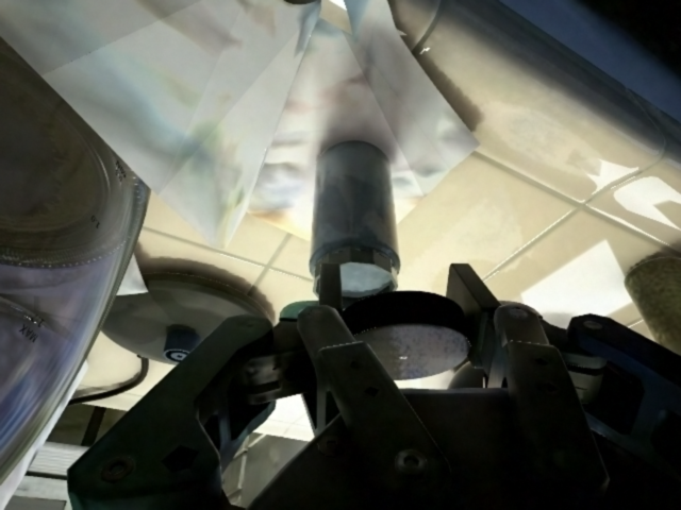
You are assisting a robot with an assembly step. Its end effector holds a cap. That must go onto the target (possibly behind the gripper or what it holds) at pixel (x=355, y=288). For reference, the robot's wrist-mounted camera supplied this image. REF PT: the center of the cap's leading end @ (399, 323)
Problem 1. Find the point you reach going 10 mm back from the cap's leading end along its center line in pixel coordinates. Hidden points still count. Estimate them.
(402, 350)
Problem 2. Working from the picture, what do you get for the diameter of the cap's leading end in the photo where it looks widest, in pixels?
129 px
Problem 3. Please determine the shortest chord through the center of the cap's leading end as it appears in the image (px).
60 px
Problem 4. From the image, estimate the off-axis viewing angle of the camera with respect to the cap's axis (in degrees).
62.4°
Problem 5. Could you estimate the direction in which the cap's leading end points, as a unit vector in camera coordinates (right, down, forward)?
[-0.01, -0.80, 0.60]
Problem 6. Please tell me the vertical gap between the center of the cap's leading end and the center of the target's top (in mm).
35.0 mm
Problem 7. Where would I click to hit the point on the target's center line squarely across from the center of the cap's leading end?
(356, 360)
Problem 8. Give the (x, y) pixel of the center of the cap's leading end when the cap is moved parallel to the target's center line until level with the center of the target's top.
(392, 247)
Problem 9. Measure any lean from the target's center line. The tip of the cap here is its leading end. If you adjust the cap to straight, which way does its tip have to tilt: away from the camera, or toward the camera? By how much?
Away from the camera, 2.8 degrees
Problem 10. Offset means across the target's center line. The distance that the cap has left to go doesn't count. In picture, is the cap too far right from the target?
Yes
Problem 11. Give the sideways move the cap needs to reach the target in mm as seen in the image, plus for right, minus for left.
-16.7 mm
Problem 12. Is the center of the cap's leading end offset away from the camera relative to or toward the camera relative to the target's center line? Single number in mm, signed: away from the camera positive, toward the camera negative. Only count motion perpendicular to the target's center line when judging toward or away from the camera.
-27.3
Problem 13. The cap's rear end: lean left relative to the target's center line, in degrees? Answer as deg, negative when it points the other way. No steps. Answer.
-0.9
